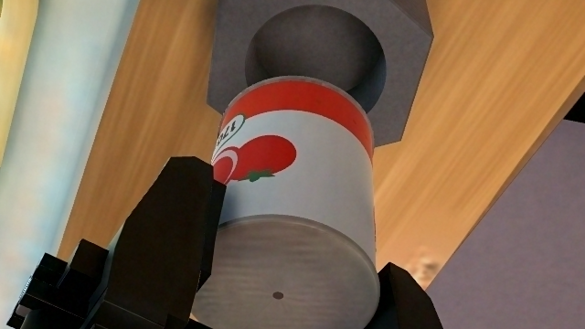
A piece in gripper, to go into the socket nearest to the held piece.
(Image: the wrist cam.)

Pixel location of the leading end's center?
(295, 142)
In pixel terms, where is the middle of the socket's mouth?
(314, 72)
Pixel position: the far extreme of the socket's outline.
(307, 132)
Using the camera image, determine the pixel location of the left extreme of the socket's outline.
(244, 63)
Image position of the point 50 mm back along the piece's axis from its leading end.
(281, 267)
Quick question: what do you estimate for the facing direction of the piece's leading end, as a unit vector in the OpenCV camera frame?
[0.07, -0.62, 0.78]
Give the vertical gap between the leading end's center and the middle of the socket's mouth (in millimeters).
37.0 mm
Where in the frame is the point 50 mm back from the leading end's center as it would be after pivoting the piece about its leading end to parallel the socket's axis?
(280, 256)
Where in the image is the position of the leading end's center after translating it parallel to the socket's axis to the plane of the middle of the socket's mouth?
(304, 83)
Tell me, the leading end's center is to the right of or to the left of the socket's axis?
left
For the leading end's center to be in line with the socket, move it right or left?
right
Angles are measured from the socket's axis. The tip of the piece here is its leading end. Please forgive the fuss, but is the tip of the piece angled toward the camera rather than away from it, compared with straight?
Yes
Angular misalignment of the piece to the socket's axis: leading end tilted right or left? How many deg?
left, 1 degree
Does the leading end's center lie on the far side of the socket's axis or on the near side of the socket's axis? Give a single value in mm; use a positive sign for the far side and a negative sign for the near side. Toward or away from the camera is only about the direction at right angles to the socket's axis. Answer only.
+4.6
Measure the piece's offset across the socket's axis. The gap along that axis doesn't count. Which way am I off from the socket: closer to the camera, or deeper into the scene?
Deeper into the scene.
